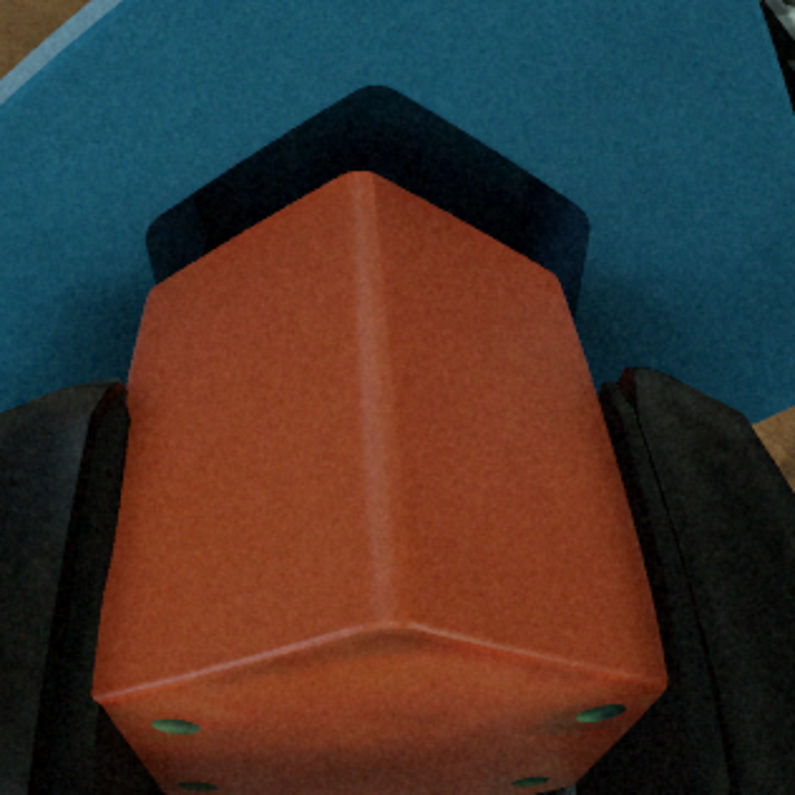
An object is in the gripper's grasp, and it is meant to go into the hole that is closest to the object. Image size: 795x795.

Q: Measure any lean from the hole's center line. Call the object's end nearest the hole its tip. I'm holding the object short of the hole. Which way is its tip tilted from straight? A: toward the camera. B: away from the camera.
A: A

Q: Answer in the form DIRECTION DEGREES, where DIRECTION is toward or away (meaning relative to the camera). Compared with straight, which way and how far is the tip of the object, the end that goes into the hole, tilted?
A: toward 3.5

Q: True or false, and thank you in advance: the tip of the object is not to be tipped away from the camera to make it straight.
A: False

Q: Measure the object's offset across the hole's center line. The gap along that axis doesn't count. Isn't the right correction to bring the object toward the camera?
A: Yes

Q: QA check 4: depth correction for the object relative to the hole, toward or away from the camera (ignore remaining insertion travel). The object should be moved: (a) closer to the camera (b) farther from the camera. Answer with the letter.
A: a

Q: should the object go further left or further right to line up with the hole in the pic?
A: further right
